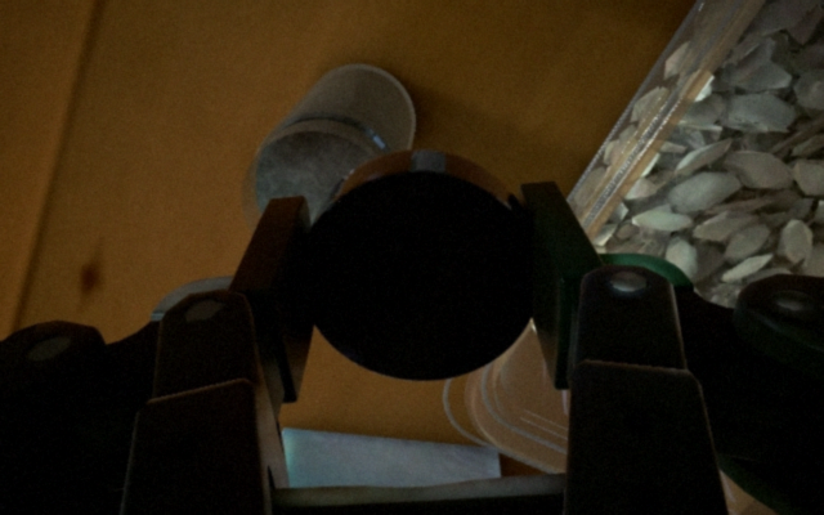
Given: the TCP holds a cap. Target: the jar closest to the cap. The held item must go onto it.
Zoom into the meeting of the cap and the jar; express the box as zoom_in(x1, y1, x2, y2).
zoom_in(160, 0, 660, 500)
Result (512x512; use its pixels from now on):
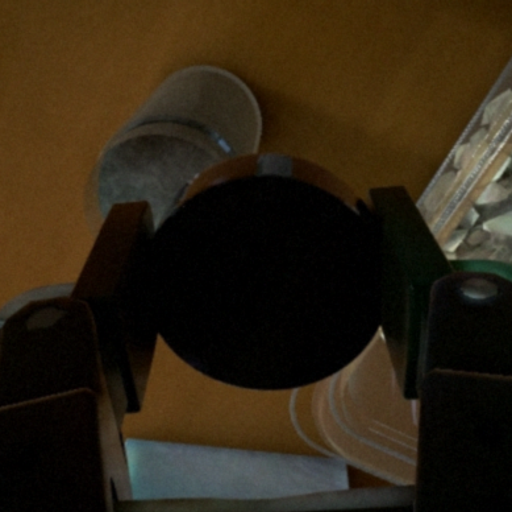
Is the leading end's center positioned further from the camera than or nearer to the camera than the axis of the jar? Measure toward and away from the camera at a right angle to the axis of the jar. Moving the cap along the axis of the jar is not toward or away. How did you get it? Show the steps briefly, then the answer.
Leading end at [267, 261], jar at [167, 200]
Gap along the axis ≈ 41.9 mm
Pushed straight on, it lands at [273, 188]
Its miss has a component of 40.8 px nearer to the camera
Scale that way ≈ 3.63 px/mm
Offset = 40.8 / 3.63 = 11.2 mm
So: nearer
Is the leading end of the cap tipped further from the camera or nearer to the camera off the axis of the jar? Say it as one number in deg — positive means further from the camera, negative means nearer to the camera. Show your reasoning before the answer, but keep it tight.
Leading end at [267, 261]
10 mm back along its center line: [265, 286]
If it were straight, that would be at [265, 285]
The difference has a component of 1.3 px further from the camera
At about 4.83 px/mm, that's 1.3 / 4.83 = 0.3 mm
Its tail end leans asin(0.3 / 10) = 2° that way, so its leading end points nearer to the camera
So: -2
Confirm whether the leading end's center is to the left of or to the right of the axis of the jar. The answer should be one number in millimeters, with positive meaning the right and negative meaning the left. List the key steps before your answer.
Leading end at [267, 261], jar at [167, 200]
Gap along the axis ≈ 41.9 mm
Pushed straight on, it lands at [273, 188]
Its miss has a component of 97.9 px to the right
Scale that way ≈ 3.89 px/mm
Offset = 97.9 / 3.89 = 25.2 mm
So: 25.2
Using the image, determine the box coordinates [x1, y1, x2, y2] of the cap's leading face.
[155, 153, 381, 353]
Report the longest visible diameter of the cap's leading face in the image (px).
226
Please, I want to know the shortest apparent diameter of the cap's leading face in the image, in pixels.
200
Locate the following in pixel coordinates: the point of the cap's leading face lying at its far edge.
[237, 349]
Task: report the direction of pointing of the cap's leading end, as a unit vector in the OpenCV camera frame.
[0.05, -0.47, 0.88]
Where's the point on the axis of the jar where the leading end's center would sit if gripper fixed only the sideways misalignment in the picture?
[132, 274]
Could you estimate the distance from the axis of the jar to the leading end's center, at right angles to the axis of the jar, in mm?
27.6
